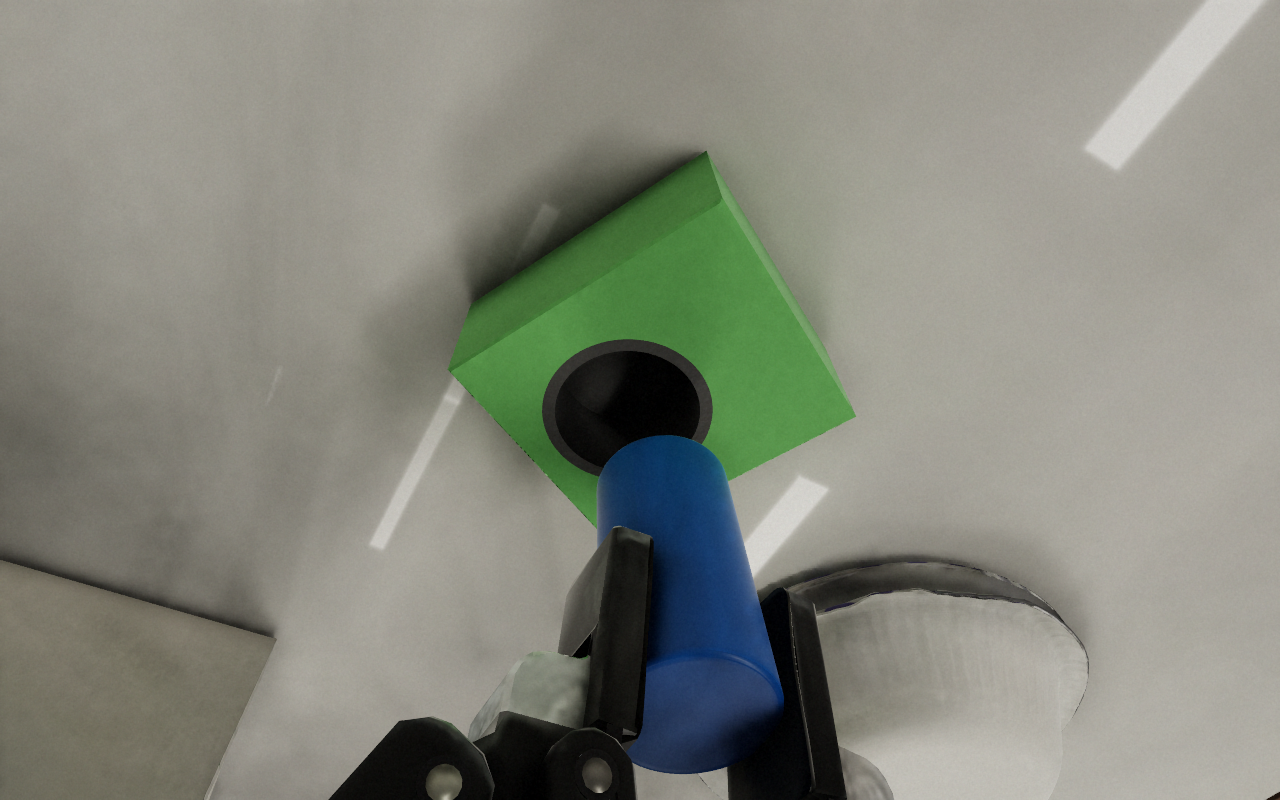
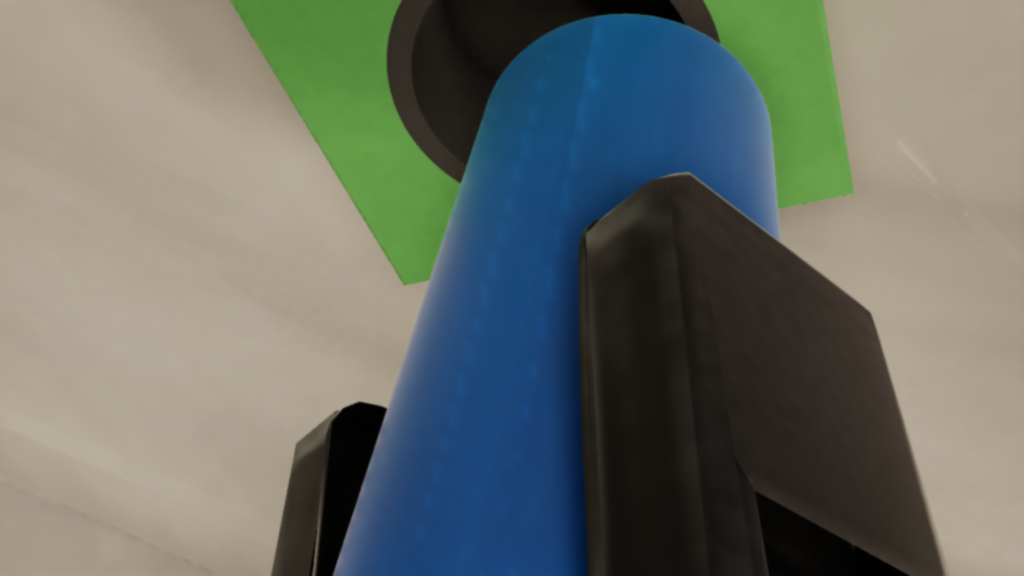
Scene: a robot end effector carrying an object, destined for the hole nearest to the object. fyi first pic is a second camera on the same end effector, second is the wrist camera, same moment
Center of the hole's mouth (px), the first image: [627, 414]
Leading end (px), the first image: [662, 488]
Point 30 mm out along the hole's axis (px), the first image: [629, 494]
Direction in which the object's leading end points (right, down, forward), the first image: [-0.05, -0.50, 0.87]
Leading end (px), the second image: [624, 142]
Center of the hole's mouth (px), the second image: [552, 82]
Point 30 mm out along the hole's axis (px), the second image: [530, 246]
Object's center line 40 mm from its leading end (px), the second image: [587, 445]
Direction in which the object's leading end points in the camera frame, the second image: [0.15, -0.67, 0.73]
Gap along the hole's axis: 19 mm
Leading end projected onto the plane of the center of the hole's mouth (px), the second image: [627, 45]
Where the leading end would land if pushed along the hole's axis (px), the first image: [658, 438]
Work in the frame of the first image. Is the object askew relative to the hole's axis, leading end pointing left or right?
Left
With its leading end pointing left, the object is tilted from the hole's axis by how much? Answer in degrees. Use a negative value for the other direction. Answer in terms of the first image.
1.9
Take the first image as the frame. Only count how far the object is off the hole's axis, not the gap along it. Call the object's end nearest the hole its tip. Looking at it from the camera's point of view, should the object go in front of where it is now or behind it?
front
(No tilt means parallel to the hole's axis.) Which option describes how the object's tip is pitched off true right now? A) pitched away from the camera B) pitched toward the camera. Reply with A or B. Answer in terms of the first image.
A
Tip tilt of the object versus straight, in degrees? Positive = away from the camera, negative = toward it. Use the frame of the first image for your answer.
+3.4°
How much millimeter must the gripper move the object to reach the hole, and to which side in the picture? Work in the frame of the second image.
9 mm to the left
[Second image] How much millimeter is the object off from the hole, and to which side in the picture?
9 mm to the right
